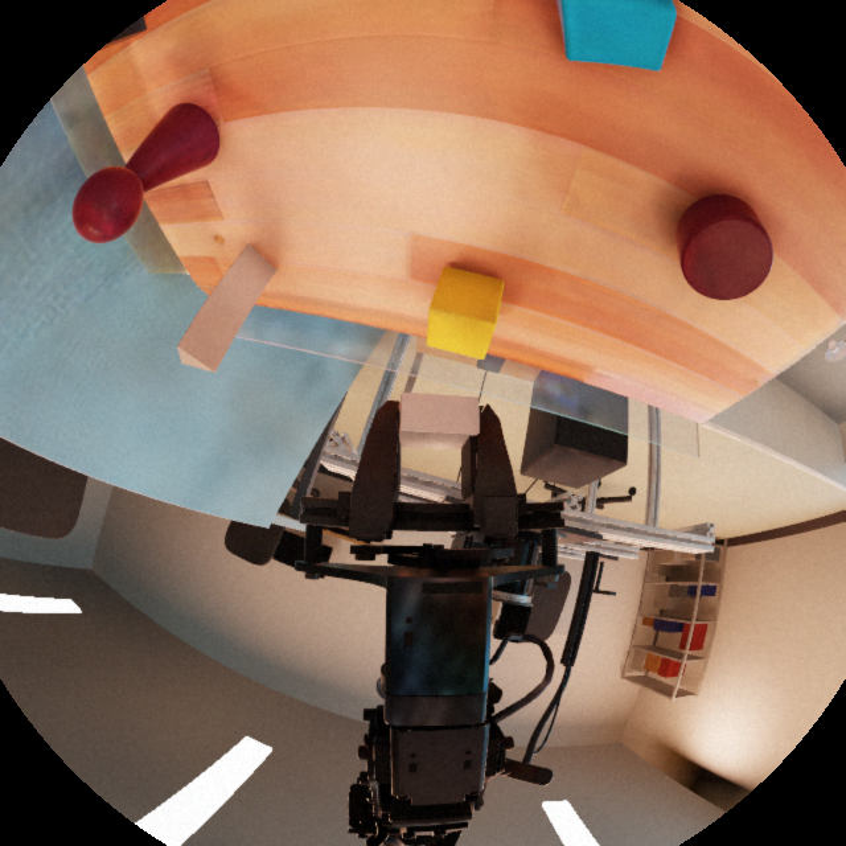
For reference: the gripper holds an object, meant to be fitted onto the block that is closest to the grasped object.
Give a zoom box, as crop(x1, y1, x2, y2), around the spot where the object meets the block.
crop(340, 210, 590, 460)
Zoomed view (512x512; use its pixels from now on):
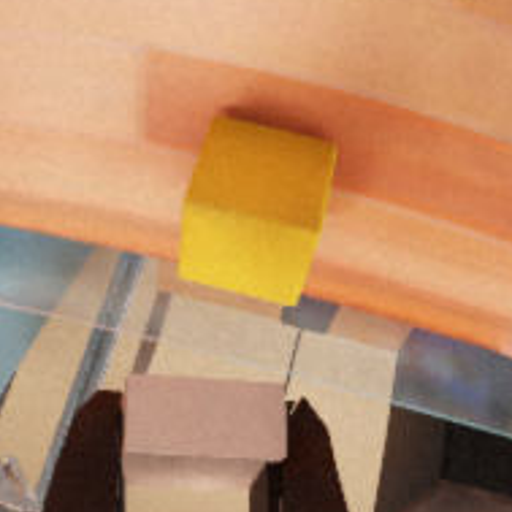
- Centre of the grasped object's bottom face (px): (194,402)
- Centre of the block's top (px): (243,258)
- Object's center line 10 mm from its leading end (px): (194,451)
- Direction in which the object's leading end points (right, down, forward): [0.02, -0.96, 0.27]
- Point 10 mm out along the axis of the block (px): (233,293)
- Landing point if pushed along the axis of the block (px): (235,256)
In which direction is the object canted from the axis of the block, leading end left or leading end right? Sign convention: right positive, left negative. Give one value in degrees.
-14
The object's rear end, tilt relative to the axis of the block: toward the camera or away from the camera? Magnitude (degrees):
6° away
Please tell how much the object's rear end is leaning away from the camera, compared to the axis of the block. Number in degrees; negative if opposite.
6
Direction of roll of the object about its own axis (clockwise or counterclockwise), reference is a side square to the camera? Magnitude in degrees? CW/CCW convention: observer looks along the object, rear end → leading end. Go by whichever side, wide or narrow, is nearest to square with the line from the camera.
9° clockwise
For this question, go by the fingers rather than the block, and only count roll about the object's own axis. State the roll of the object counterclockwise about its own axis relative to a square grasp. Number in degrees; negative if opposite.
-6
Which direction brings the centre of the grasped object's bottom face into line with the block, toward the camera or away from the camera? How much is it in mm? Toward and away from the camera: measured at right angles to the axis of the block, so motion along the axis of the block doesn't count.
0.0 mm
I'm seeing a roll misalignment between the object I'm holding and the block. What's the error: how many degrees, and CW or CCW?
6° CW
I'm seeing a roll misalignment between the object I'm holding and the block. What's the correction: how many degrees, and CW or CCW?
6° CCW
